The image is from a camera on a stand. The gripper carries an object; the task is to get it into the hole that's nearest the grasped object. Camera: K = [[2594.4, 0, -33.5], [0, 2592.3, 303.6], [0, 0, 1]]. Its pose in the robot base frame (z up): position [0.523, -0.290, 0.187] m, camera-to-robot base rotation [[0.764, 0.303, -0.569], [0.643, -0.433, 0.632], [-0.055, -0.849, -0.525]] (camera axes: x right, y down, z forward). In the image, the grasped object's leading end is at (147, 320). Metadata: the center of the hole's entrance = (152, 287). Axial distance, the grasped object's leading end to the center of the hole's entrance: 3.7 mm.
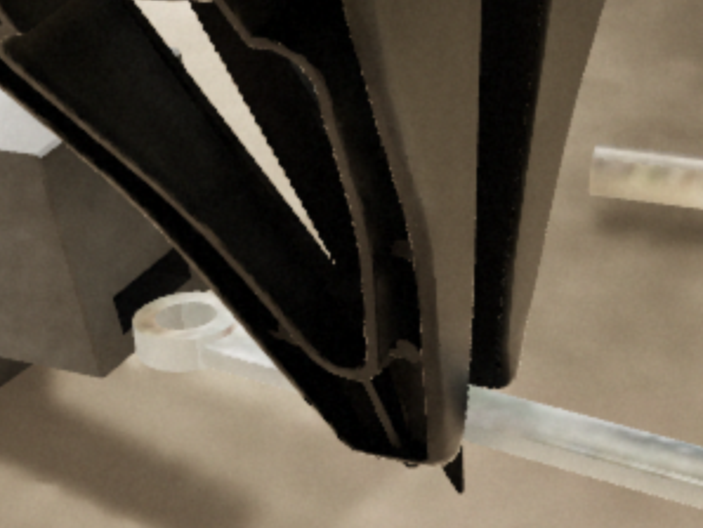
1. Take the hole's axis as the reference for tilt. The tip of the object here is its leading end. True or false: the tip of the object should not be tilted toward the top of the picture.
True
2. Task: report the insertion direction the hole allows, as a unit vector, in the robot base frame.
[-0.98, 0.04, -0.20]
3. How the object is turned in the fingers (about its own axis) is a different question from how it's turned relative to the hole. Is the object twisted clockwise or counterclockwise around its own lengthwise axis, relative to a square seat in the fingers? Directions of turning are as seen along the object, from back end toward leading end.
clockwise
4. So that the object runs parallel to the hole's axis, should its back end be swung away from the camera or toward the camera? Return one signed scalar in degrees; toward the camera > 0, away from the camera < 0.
+0.7
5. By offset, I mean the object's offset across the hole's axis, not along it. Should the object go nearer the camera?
No
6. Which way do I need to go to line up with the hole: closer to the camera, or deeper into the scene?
Deeper into the scene.
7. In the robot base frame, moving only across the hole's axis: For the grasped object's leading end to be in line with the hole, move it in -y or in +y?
+y
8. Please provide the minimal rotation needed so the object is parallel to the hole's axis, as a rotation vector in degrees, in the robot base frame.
[0, -3, 1]
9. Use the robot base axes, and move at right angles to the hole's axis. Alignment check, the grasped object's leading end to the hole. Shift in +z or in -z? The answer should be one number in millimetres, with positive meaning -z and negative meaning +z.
-1.0
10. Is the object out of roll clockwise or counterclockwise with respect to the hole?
clockwise
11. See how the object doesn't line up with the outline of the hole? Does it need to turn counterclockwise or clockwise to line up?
counterclockwise
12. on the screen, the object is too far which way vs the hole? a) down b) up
a
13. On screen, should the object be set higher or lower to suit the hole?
higher
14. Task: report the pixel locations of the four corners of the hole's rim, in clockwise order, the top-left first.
(112, 297), (181, 240), (191, 277), (123, 334)
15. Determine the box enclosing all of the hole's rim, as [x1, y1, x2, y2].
[112, 240, 191, 334]
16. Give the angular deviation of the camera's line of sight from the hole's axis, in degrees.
50.5
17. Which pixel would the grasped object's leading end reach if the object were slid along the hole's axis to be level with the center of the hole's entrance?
(123, 315)
